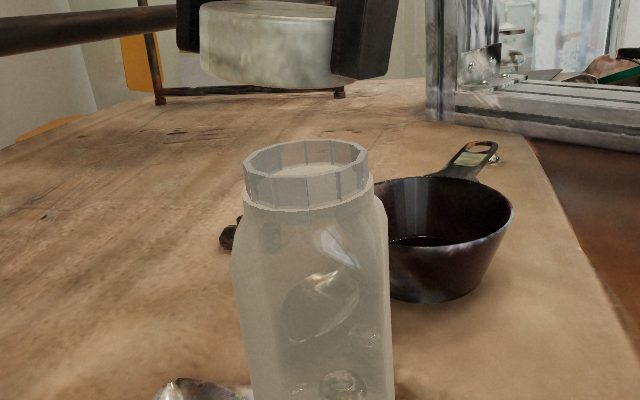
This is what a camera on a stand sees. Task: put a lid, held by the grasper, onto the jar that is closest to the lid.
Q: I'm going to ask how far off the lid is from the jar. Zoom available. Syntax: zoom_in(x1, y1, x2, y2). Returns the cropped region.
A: zoom_in(140, 0, 460, 320)
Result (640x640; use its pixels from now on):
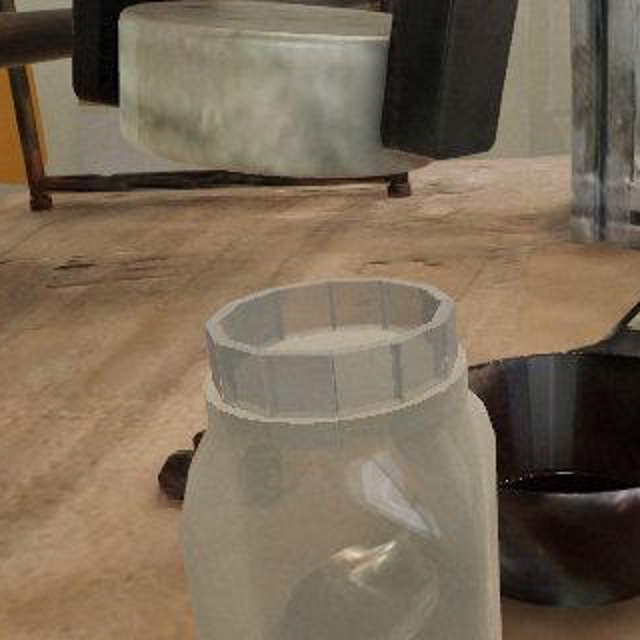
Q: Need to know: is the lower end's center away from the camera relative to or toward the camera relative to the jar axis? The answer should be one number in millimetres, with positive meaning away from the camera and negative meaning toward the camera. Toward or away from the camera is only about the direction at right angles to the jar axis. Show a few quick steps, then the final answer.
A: Lower end at [282, 144], jar at [329, 311]
Gap along the axis ≈ 24.0 mm
Pushed straight on, it lands at [302, 319]
Its miss has a component of 5.3 px toward the camera
Scale that way ≈ 2.18 px/mm
Offset = 5.3 / 2.18 = 2.4 mm
Answer: -2.4
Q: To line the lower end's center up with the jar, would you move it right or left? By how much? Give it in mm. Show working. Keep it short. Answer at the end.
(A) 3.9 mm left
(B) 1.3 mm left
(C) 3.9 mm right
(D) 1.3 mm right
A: Lower end at [282, 144], jar at [329, 311]
Gap along the axis ≈ 24.0 mm
Pushed straight on, it lands at [302, 319]
Its miss has a component of 28.1 px left
Scale that way ≈ 7.13 px/mm
Offset = 28.1 / 7.13 = 3.9 mm
Answer: C
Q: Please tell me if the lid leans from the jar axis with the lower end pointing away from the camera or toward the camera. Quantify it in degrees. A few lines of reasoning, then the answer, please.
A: If it were straight, the lid would be seen about 82° from end-on
It's seen about 79° from end-on
Its tail end leans 82 - 79 = 3° toward the camera, so its lower end points away from the camera
Answer: Away, 3 degrees
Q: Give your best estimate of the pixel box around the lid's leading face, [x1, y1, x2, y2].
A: [120, 116, 440, 180]
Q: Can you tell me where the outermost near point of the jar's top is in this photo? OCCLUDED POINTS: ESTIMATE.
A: [335, 354]
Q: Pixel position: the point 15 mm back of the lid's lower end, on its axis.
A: [288, 22]
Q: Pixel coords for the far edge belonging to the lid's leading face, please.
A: [282, 118]
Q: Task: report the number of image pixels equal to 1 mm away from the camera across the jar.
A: 2.1
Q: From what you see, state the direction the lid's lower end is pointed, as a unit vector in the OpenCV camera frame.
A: [-0.08, 0.91, 0.42]
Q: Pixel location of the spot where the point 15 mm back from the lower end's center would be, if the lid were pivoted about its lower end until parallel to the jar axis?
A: [268, 21]
